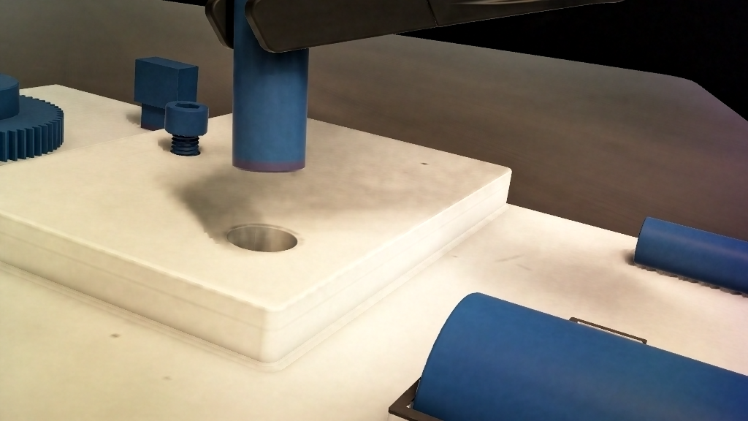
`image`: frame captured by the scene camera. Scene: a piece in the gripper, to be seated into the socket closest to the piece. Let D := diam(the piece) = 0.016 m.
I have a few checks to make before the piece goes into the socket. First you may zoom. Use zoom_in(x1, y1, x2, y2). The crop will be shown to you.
zoom_in(100, 10, 430, 340)
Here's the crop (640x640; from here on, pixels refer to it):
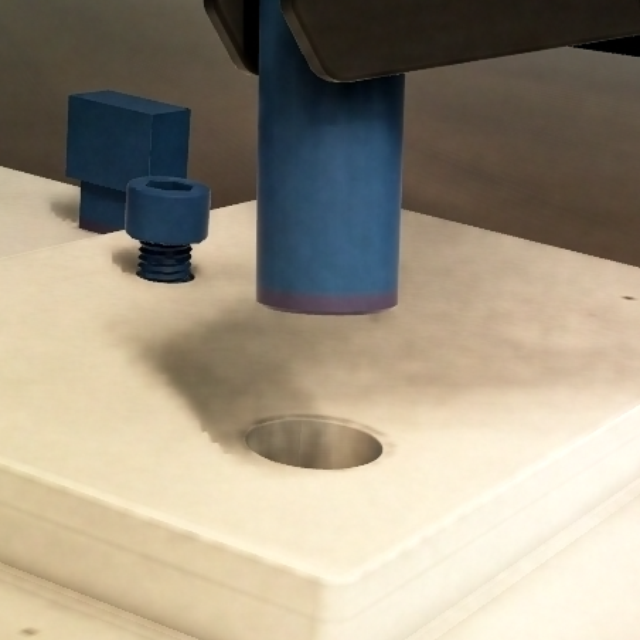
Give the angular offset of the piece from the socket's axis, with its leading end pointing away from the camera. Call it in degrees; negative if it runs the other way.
-8
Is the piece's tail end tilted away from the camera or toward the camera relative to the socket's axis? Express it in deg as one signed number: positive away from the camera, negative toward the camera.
8
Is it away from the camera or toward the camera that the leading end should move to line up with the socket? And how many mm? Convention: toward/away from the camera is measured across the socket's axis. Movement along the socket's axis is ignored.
Away, 12.2 mm
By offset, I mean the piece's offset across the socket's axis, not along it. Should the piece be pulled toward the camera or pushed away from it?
pushed
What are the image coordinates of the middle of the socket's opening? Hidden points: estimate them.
(314, 442)
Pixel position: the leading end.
(326, 305)
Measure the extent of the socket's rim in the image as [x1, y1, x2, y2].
[246, 418, 382, 468]
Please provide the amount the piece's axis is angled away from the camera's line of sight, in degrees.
82°
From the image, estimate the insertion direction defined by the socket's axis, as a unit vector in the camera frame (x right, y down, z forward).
[-0.13, 0.94, 0.32]
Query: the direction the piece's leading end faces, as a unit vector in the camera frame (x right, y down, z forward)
[-0.05, 0.98, 0.19]
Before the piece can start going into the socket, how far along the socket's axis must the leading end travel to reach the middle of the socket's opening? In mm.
21.4 mm
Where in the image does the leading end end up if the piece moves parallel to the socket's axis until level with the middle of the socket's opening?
(311, 480)
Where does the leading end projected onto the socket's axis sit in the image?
(329, 276)
